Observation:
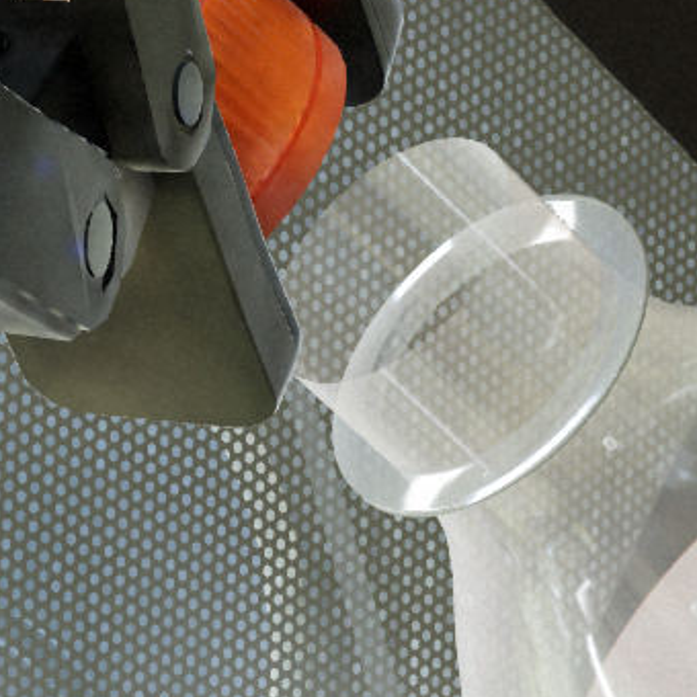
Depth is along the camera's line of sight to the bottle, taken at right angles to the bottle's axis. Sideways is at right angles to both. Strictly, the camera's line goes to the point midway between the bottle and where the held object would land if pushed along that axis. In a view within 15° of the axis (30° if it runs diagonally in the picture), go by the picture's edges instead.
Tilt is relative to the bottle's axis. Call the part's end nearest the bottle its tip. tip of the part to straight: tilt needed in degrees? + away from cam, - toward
+3°

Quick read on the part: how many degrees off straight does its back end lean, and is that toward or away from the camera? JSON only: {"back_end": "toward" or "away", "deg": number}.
{"back_end": "away", "deg": 3}

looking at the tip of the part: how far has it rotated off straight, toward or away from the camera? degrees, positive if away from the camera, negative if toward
-3°

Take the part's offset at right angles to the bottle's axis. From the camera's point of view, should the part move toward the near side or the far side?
Toward the far side.

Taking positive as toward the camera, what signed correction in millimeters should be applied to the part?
-4.2 mm

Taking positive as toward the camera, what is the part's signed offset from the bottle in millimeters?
+4.2 mm

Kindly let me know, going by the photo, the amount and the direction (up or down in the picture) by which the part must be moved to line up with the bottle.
Up, 5.1 mm

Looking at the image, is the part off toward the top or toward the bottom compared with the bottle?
It's off toward the bottom of the image.
